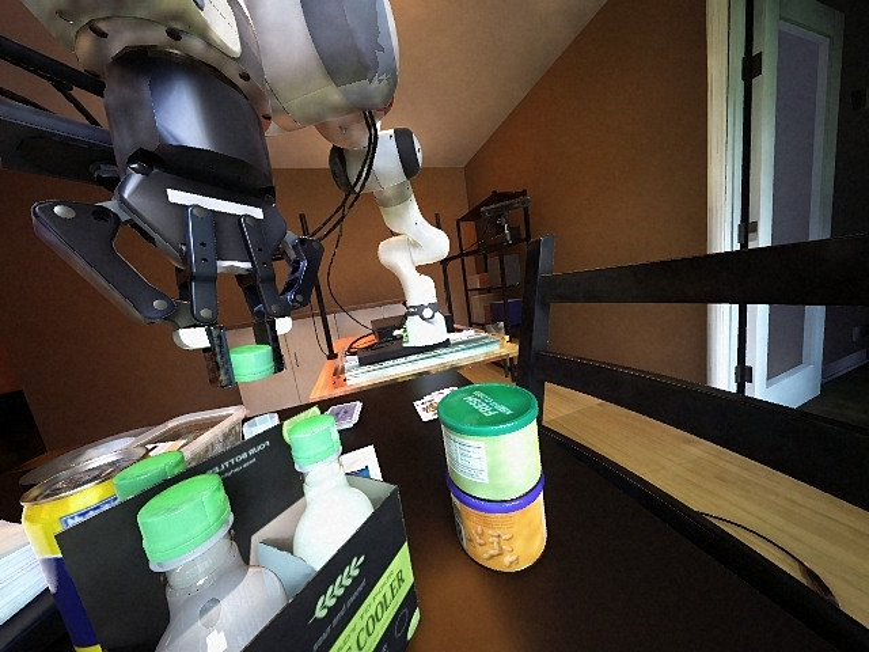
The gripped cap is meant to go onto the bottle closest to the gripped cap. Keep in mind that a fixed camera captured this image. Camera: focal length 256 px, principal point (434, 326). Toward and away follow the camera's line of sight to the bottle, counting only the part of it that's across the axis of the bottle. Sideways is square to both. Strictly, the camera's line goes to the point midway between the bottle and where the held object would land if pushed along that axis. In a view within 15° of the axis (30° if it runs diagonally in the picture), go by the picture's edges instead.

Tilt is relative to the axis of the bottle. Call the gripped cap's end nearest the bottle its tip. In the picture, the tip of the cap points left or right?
left
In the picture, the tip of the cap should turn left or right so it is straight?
right
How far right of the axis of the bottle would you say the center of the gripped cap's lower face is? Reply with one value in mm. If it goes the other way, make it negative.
2
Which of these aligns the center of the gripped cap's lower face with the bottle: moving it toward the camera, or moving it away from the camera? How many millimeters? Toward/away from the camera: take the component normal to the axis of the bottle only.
Can't tell exactly from this view: probably between 5 mm toward and 8 mm away. I'd look again from closer, or from another side.
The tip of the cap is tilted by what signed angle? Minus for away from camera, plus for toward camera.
-8°
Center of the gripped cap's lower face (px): (251, 374)
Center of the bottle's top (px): (260, 420)
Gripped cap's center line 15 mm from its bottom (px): (249, 352)
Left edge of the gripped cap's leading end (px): (226, 378)
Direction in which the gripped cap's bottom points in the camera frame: [-0.02, 0.98, 0.18]
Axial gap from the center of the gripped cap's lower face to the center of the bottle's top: 33 mm
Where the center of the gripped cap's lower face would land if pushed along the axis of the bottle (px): (263, 420)
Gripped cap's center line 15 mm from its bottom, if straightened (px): (246, 352)
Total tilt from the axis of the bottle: 10°
